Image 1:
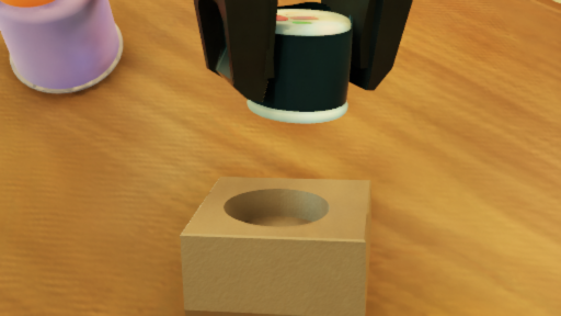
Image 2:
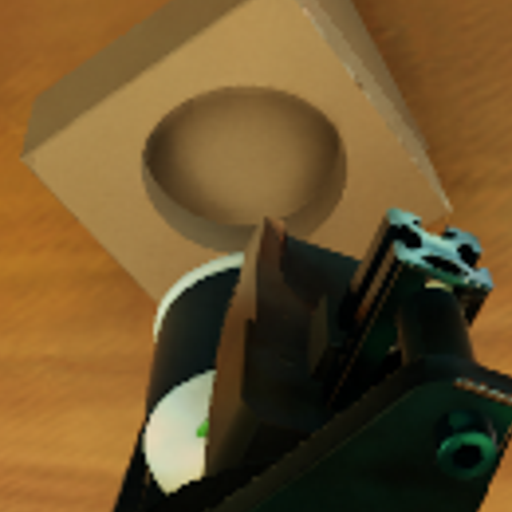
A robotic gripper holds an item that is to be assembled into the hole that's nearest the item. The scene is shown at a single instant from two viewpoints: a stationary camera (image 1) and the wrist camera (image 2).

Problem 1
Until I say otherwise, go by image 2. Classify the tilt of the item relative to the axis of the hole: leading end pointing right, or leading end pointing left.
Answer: right
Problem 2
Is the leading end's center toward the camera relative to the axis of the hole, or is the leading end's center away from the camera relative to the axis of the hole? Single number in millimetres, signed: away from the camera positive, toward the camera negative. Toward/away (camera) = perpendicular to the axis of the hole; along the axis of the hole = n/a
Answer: 11.8
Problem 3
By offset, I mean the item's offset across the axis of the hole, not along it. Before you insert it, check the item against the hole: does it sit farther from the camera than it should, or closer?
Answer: Farther
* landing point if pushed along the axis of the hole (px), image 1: (298, 196)
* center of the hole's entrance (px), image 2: (244, 172)
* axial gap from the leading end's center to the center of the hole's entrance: 29.8 mm
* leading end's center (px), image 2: (266, 331)
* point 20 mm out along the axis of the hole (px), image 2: (254, 234)
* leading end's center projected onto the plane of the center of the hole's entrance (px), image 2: (250, 229)
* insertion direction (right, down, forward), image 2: [-0.10, -0.44, 0.89]
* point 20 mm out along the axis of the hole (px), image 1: (275, 146)
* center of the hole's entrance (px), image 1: (276, 206)
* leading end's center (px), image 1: (297, 109)
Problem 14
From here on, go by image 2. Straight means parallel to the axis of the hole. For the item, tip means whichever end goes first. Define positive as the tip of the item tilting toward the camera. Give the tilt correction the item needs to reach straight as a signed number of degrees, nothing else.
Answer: 2
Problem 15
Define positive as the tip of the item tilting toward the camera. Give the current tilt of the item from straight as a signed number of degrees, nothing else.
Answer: -2
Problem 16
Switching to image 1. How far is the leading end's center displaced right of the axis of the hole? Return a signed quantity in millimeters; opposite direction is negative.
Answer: 7.3
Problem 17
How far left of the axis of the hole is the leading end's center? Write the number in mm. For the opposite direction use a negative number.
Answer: -7.3
